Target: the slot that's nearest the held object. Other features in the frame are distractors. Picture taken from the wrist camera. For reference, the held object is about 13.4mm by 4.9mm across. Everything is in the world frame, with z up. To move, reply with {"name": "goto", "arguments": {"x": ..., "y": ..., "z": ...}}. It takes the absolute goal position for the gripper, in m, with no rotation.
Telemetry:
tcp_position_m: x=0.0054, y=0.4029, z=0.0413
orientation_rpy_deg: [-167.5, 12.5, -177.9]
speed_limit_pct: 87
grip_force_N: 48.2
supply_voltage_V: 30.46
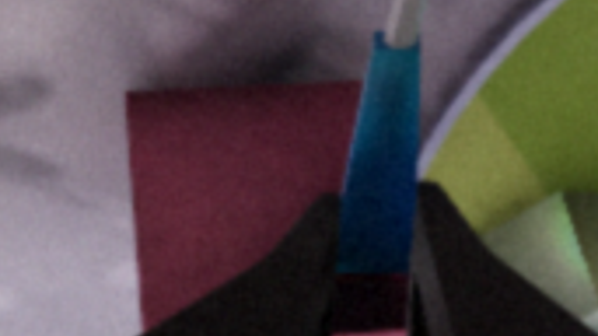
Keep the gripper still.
{"name": "goto", "arguments": {"x": 0.0054, "y": 0.4029, "z": 0.0413}}
